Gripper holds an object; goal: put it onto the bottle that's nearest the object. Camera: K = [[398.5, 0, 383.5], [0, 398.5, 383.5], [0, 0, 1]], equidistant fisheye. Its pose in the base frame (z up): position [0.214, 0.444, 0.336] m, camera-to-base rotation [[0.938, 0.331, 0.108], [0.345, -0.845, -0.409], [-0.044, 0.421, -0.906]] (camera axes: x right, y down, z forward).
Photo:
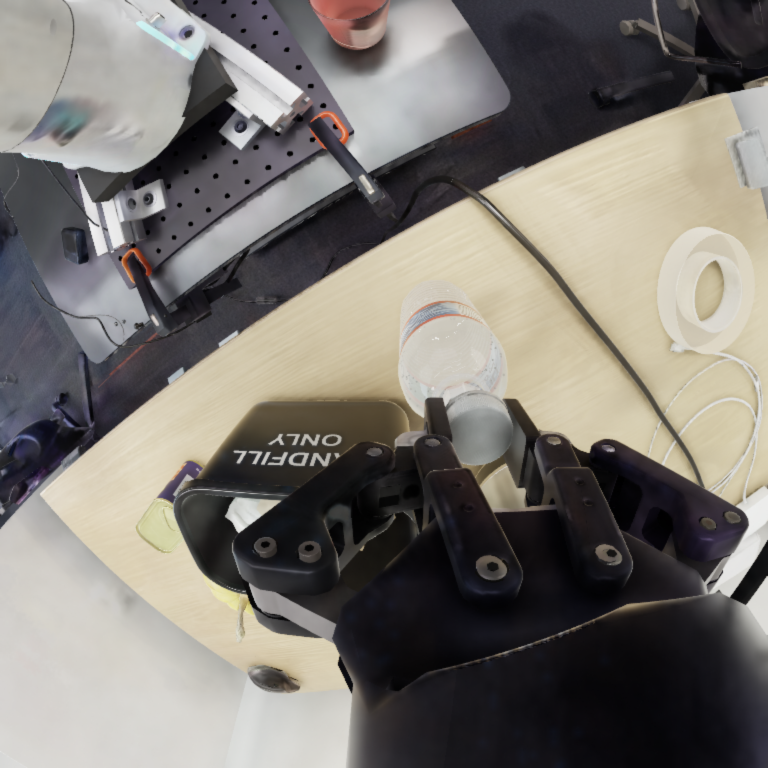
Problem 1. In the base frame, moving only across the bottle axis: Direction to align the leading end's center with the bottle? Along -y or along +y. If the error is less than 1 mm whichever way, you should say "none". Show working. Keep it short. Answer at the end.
Move right ≈ -3.1 mm, along [0.77, 0.64, 0.00]
Move farther from the camera ≈ 10.6 mm, along [0.64, -0.77, 0.00]
y: -3.1 × 0.64 + 10.6 × -0.77 = -10.1 mm
Final answer: -y

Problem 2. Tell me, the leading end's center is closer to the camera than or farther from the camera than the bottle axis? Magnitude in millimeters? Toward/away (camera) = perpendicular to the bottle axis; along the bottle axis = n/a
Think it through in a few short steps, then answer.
Leading end at [474, 421], bottle at [464, 411]
Gap along the axis ≈ 28.1 mm
Pushed straight on, it lands at [465, 391]
Its miss has a component of 19.6 px closer to the camera
Scale that way ≈ 1.85 px/mm
Offset = 19.6 / 1.85 = 10.6 mm
Final answer: closer, 10.6 mm

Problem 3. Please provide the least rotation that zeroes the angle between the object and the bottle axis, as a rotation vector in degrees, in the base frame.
[0, 0, 0]

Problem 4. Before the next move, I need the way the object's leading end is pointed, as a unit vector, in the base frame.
[0.00, -0.01, -1.00]

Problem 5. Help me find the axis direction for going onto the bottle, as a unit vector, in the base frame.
[0.00, 0.00, -1.00]

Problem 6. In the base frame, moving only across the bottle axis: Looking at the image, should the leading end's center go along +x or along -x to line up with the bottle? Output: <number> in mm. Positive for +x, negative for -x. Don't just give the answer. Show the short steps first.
Move right ≈ -3.1 mm, along [0.77, 0.64, 0.00]
Move farther from the camera ≈ 10.6 mm, along [0.64, -0.77, 0.00]
x: -3.1 × 0.77 + 10.6 × 0.64 = 4.4 mm
Final answer: 4.4

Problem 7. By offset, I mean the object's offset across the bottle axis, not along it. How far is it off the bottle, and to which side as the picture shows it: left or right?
3.1 mm to the right

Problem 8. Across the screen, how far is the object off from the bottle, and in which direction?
3.1 mm to the right

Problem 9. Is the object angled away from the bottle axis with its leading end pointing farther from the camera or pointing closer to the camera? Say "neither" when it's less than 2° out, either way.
neither

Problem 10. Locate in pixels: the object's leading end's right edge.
[508, 411]

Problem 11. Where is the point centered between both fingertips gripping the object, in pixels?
[470, 418]

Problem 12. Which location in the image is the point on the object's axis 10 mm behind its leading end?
[478, 434]

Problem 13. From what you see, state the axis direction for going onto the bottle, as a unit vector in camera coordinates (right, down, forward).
[0.04, -0.42, 0.91]

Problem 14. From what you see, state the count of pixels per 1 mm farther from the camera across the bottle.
1.8

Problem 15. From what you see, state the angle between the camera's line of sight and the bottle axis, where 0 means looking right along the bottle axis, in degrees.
30°
